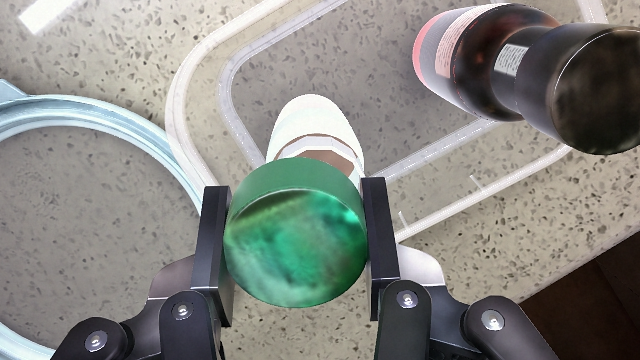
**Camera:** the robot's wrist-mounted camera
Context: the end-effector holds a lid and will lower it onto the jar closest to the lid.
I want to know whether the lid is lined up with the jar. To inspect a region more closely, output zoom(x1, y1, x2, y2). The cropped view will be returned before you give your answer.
zoom(190, 110, 440, 360)
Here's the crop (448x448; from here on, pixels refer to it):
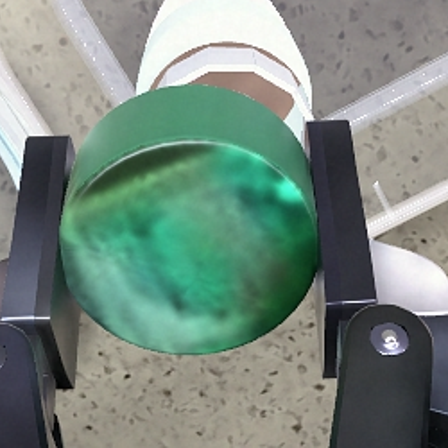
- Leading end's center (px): (191,194)
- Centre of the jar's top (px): (229,149)
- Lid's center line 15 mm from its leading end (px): (190,246)
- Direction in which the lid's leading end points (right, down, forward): [-0.02, -0.48, 0.88]
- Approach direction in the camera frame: [-0.03, -0.31, 0.95]
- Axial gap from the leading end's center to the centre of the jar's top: 29 mm
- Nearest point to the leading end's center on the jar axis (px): (234,206)
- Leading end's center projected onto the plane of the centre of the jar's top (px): (193,138)
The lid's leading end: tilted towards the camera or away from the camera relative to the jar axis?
Towards
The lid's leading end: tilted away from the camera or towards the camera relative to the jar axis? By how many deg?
Towards, 10.6°
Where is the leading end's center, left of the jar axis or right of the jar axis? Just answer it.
Left
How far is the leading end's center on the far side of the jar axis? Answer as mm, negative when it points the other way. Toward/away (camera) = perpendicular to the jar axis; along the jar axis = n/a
-3
